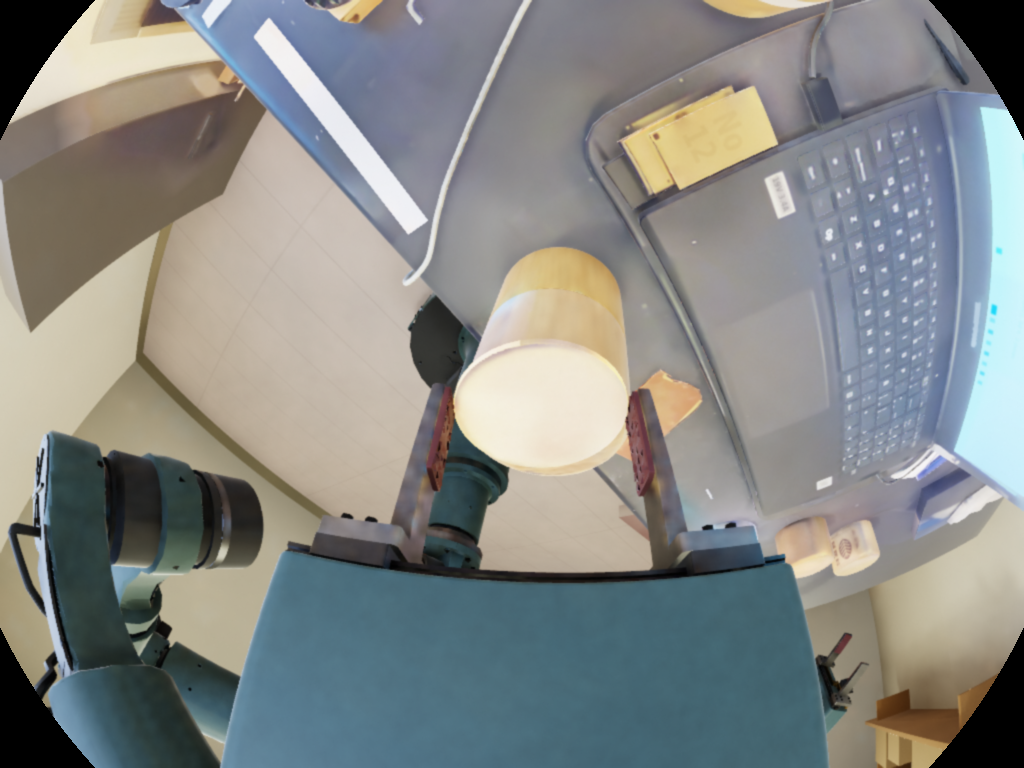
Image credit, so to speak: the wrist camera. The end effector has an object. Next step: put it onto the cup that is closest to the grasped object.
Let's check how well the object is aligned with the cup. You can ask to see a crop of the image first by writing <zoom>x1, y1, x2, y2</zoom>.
<zoom>350, 140, 700, 490</zoom>
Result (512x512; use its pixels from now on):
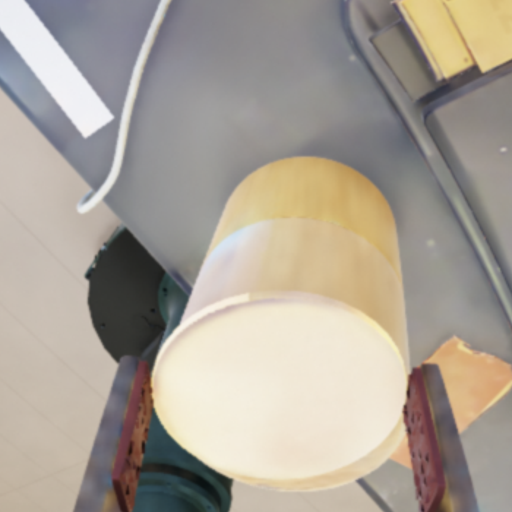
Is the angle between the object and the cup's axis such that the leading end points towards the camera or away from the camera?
Away
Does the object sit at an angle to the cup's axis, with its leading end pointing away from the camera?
Yes
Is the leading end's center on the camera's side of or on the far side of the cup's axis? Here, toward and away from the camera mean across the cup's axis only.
Camera's side
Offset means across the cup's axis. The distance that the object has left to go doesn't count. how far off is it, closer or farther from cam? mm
closer, 25.0 mm
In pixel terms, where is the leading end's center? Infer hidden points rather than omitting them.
(279, 395)
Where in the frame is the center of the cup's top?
(281, 429)
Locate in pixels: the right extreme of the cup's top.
(391, 445)
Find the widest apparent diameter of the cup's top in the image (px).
223 px
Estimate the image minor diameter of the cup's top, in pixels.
147 px
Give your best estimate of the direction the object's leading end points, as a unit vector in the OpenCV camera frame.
[0.05, -0.65, 0.75]
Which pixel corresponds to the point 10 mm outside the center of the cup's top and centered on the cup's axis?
(277, 452)
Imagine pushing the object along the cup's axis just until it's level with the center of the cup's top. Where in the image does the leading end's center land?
(282, 373)
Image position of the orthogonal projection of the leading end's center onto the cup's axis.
(278, 450)
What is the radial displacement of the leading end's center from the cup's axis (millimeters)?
25.1 mm
